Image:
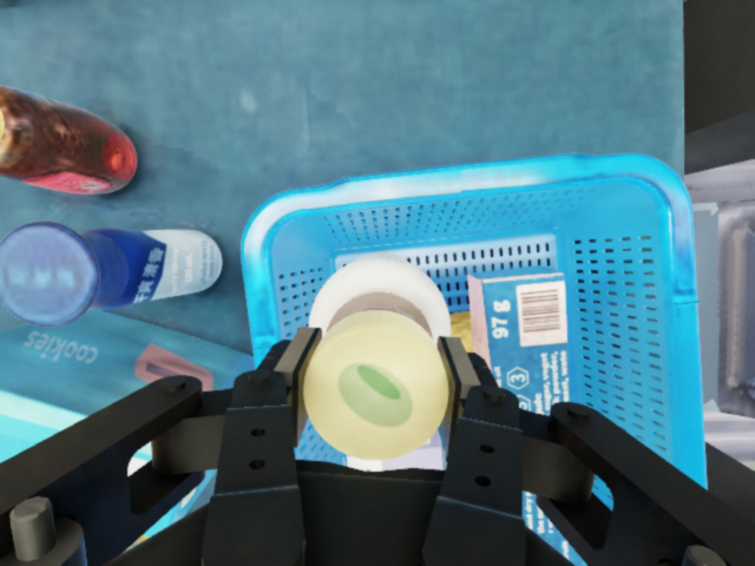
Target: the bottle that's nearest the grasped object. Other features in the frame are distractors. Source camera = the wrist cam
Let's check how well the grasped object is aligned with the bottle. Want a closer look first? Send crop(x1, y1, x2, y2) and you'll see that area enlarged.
crop(300, 250, 510, 460)
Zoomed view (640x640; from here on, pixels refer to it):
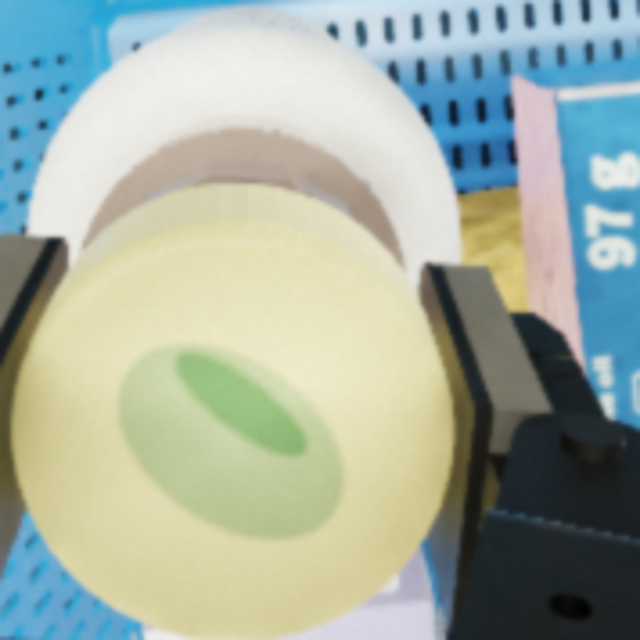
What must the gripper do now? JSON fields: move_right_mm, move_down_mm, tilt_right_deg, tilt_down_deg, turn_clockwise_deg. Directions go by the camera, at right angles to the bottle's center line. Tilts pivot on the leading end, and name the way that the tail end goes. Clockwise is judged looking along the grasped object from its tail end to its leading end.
{"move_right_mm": 0.2, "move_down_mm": -0.6, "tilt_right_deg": 1, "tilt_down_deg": -5, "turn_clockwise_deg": 0}
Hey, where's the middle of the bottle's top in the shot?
(240, 323)
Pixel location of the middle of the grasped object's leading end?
(236, 371)
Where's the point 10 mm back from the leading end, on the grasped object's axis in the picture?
(233, 408)
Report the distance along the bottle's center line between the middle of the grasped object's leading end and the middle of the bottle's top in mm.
Can't tell exactly from nearly end-on: roughly 9 to 26 mm. A side view would help.
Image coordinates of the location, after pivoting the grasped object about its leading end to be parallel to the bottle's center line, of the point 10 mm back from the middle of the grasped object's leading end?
(234, 400)
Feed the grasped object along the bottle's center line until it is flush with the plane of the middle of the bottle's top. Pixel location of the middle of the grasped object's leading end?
(238, 329)
